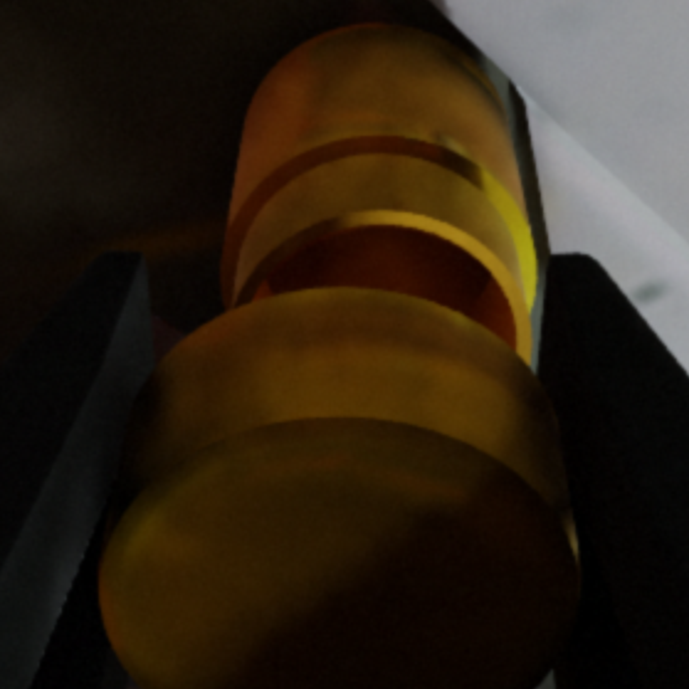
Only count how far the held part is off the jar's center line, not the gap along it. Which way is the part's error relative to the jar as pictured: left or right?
Left
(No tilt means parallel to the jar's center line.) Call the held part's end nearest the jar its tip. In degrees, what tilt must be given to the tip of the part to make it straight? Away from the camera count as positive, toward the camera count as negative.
+7°
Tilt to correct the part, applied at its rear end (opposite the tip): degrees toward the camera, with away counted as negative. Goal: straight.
7°
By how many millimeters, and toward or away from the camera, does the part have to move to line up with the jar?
6 mm away from the camera.
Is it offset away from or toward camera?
Toward
